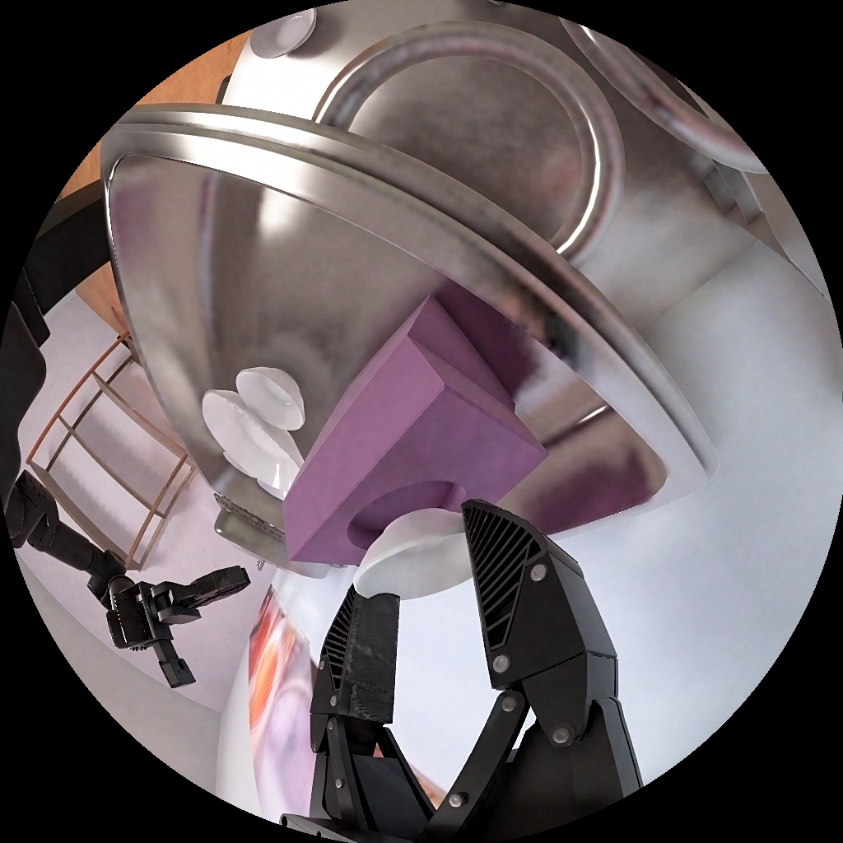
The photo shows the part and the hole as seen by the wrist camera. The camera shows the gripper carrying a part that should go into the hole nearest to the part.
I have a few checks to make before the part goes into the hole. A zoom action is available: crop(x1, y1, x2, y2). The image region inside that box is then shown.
crop(280, 380, 540, 640)
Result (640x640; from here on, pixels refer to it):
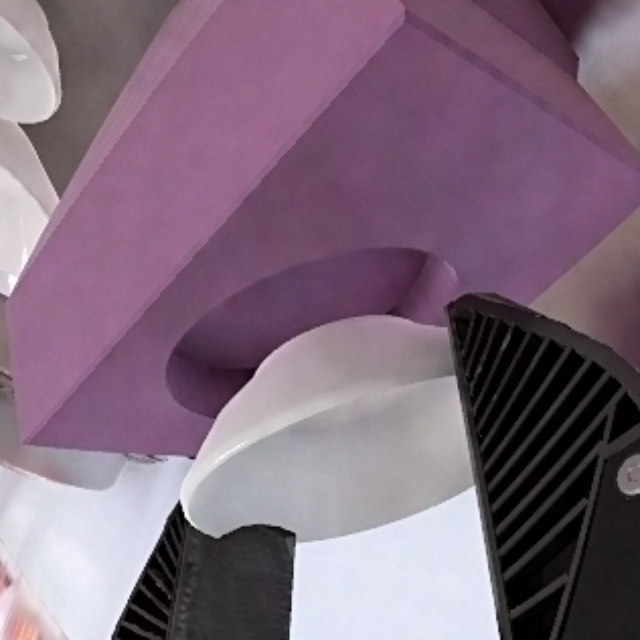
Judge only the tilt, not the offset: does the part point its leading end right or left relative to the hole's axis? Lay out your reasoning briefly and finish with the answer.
Leading end at (340, 368)
20 mm back along its center line: (372, 456)
If it were straight, that would be at (379, 456)
The difference has a component of 6.7 px left
At about 5.44 px/mm, that's 6.7 / 5.44 = 1.2 mm
Its rear end leans asin(1.2 / 20) = 3° that way, so its leading end points right
Answer: Right
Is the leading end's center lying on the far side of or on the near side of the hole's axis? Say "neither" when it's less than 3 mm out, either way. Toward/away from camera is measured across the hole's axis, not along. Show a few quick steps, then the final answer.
Leading end at (340, 368), hole at (318, 346)
Gap along the axis ≈ 6.7 mm
Pushed straight in, it lands at (329, 341)
Its miss has a component of 1.4 px to the near side
Scale that way ≈ 2.2 px/mm
Offset = 1.4 / 2.2 = 0.6 mm
Answer: neither
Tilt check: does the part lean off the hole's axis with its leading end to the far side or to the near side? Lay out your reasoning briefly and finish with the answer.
Leading end at (340, 368)
20 mm back along its center line: (372, 456)
If it were straight, that would be at (379, 456)
The difference has a component of 2.0 px to the near side
At about 1.54 px/mm, that's 2.0 / 1.54 = 1.3 mm
Its rear end leans asin(1.3 / 20) = 4° that way, so its leading end points to the far side
Answer: Far side
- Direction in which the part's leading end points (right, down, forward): [-0.29, -0.61, 0.74]
